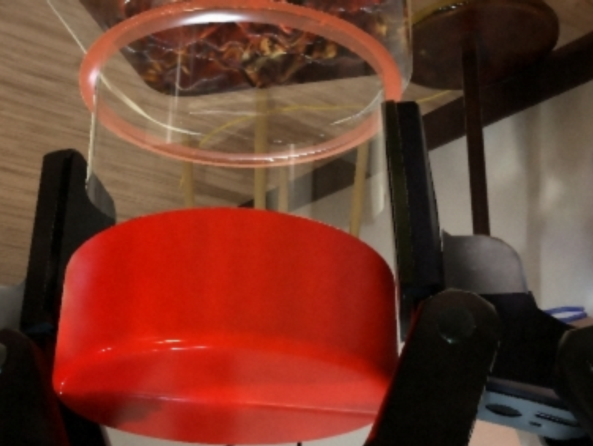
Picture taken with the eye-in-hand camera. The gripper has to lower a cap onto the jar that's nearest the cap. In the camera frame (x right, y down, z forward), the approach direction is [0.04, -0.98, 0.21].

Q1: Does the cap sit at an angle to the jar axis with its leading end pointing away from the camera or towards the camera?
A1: Away
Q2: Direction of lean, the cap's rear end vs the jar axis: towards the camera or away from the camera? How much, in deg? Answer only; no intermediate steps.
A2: 13° towards
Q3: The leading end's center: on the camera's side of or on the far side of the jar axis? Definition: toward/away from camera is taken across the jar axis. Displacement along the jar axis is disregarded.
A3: Far side
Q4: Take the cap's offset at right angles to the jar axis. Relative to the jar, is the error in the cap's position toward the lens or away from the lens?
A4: Away from the lens
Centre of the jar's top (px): (239, 107)
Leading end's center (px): (229, 294)
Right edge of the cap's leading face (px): (391, 299)
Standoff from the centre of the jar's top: 32.7 mm
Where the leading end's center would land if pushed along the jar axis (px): (236, 120)
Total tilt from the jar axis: 13°
